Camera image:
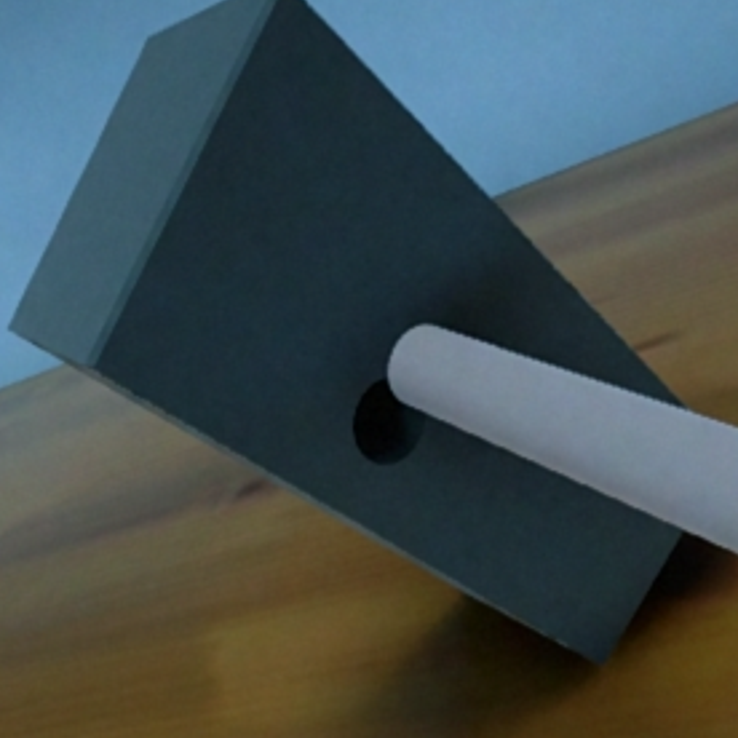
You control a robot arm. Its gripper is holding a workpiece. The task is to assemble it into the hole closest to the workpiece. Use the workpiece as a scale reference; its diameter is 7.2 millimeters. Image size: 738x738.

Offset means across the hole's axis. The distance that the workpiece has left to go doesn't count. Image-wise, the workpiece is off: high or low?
High

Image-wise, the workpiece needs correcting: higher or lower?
Lower

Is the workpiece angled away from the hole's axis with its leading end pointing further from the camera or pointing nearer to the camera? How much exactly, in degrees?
Nearer, 4°

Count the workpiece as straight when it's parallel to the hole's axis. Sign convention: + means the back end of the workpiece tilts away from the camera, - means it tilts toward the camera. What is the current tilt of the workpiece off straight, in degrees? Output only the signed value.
+4

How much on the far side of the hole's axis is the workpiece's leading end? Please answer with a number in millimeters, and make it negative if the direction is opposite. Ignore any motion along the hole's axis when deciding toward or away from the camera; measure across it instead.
-2.8

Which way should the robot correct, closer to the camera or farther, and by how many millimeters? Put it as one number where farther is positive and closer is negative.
+2.8 mm

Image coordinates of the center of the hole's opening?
(390, 421)

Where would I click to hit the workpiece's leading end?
(416, 364)

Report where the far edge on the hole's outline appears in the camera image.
(423, 429)

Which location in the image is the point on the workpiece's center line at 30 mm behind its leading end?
(678, 467)

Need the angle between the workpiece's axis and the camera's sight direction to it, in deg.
40°

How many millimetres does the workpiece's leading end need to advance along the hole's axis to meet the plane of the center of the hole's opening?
5.7 mm

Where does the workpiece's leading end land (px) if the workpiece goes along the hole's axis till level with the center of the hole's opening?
(383, 356)

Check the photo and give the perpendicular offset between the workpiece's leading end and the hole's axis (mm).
6.5 mm
